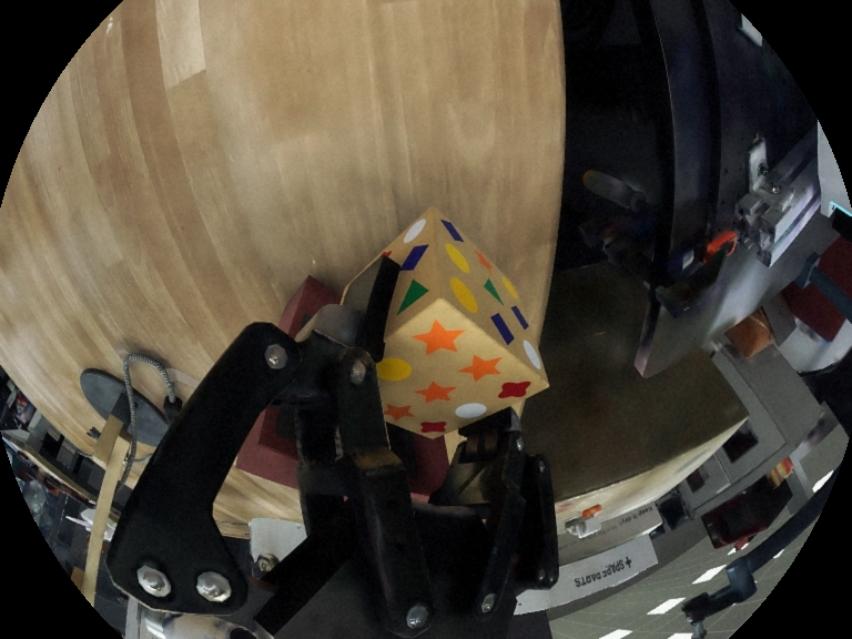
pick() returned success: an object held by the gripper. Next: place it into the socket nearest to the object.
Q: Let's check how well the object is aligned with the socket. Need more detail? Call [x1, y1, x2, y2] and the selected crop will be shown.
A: [120, 170, 480, 530]
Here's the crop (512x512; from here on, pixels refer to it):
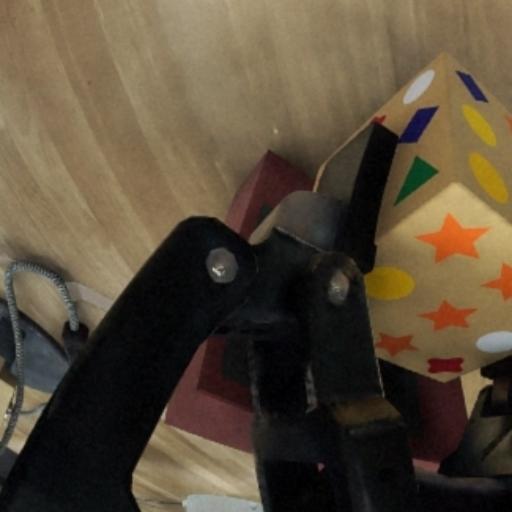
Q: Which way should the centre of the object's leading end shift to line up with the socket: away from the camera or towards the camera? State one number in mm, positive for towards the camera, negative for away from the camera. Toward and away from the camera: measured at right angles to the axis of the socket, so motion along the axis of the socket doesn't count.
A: +4
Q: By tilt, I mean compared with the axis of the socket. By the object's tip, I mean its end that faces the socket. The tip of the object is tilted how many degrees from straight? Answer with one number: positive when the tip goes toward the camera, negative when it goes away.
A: -6.7°
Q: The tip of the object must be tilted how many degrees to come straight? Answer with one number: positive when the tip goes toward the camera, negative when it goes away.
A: +6.7°
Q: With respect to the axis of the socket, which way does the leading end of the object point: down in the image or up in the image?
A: up
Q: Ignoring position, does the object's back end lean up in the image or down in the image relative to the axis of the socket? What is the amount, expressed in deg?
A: down, 4.2°
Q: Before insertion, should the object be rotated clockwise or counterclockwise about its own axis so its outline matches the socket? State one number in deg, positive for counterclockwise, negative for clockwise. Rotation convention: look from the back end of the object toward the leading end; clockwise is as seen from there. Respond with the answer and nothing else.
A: +0.6
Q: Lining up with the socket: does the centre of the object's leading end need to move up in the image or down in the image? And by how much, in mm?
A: down, 3 mm
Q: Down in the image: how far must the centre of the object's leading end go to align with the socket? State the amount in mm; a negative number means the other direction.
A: +3
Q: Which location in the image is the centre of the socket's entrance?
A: (336, 320)
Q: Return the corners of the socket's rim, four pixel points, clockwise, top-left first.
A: (274, 219), (397, 290), (409, 422), (244, 363)
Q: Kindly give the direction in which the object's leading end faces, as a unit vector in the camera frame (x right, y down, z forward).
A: [-0.71, 0.51, 0.48]
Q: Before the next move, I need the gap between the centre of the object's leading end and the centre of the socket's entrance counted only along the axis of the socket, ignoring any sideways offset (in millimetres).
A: 21 mm
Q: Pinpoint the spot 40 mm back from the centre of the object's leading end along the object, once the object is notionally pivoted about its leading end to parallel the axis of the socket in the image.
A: (475, 193)
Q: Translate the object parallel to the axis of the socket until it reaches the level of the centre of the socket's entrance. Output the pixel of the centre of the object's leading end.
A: (336, 307)
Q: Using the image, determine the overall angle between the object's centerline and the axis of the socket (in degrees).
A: 7.9°
